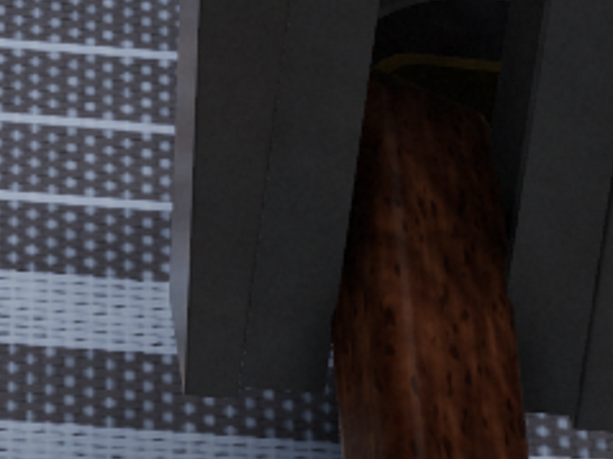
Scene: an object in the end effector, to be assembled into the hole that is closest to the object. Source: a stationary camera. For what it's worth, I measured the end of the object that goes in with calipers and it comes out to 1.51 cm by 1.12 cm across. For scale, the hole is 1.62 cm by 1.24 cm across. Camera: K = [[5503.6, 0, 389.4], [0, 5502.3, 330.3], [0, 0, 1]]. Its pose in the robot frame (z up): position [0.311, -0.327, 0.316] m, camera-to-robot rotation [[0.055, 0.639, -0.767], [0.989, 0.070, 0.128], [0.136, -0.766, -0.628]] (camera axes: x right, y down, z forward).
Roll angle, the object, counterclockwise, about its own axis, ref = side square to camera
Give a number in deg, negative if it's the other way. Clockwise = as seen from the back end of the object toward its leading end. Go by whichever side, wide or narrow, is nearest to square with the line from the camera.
-35

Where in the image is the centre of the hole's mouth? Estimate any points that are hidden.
(461, 123)

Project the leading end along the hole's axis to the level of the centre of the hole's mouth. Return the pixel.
(402, 114)

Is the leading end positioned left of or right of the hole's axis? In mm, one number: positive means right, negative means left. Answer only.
-5.2

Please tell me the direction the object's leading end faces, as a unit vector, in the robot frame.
[-1.00, 0.00, 0.00]

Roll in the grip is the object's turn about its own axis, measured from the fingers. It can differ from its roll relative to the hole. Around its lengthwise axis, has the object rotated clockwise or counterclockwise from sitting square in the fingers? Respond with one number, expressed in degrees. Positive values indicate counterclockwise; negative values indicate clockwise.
-22

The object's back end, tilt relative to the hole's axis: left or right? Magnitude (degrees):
0°

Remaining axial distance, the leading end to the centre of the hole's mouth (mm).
0.0 mm

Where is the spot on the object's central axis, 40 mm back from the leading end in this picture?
(430, 400)

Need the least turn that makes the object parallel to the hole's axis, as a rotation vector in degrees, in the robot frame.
[0, 0, 0]

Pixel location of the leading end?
(402, 114)

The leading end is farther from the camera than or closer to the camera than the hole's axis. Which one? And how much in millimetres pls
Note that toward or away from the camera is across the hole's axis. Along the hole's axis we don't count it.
Closer, 1.6 mm

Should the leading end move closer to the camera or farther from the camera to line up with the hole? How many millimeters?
Farther, 1.6 mm

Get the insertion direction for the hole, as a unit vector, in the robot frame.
[-1.00, 0.00, 0.00]

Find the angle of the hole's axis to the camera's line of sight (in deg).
38°

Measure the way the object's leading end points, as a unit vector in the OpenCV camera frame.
[-0.06, -0.64, 0.77]

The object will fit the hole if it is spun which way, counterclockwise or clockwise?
counterclockwise

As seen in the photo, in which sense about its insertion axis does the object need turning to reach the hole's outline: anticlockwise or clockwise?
anticlockwise
